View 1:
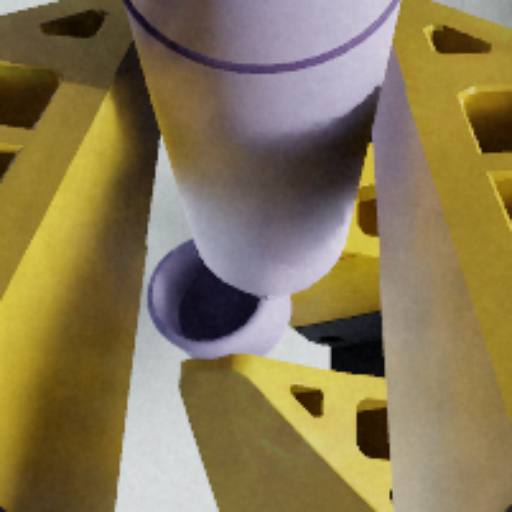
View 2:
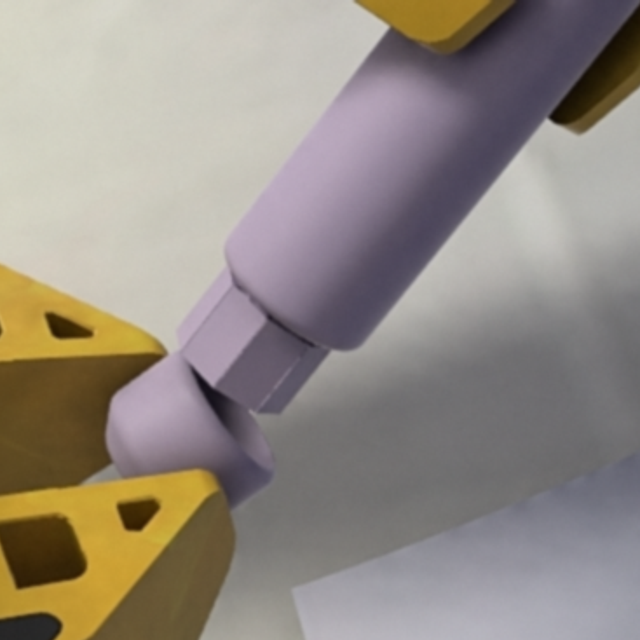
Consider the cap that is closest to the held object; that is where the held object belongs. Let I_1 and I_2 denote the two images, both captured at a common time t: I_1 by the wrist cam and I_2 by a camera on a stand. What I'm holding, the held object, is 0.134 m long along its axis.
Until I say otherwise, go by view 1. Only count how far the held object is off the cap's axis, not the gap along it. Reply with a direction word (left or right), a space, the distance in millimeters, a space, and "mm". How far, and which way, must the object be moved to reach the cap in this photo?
left 12 mm
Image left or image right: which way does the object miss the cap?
Image right
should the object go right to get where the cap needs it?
no
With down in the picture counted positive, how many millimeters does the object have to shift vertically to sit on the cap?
4 mm
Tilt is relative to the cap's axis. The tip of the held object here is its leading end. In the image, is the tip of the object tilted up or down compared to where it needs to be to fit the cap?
up
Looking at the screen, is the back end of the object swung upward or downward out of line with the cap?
downward
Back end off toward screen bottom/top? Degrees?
Toward screen bottom, 7°
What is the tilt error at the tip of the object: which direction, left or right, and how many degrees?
Left, 16°
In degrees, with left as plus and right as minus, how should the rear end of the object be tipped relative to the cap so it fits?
+16°
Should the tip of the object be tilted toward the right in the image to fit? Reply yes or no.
yes
